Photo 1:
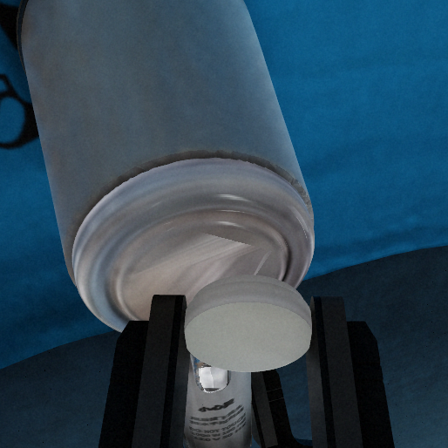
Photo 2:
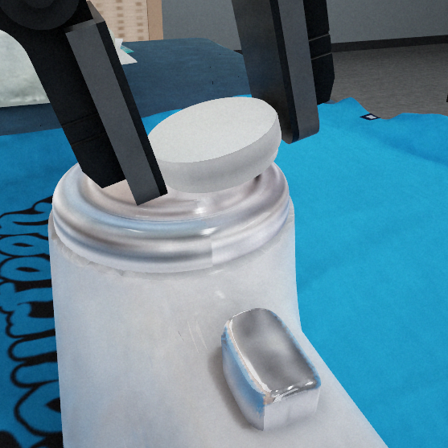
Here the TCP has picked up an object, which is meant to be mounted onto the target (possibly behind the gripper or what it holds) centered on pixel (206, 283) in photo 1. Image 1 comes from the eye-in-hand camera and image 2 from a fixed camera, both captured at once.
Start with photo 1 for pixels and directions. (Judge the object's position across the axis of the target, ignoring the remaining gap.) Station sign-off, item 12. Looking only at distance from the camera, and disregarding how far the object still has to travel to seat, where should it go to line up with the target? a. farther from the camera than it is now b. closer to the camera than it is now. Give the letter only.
b

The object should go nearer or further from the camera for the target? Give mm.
Nearer, 8.8 mm.

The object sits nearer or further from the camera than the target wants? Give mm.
Further, 8.8 mm.

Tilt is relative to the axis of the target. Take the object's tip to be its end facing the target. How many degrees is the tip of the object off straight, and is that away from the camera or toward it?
2°, away from the camera

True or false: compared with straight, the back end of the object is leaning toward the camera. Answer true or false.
true

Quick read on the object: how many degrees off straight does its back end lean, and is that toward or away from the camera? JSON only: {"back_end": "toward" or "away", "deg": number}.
{"back_end": "toward", "deg": 2}

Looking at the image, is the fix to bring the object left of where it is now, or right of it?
The fix is to bring it left.

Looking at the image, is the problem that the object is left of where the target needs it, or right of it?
It's right of it.

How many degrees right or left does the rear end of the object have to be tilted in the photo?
15° right.

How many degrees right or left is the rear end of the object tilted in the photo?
15° left.
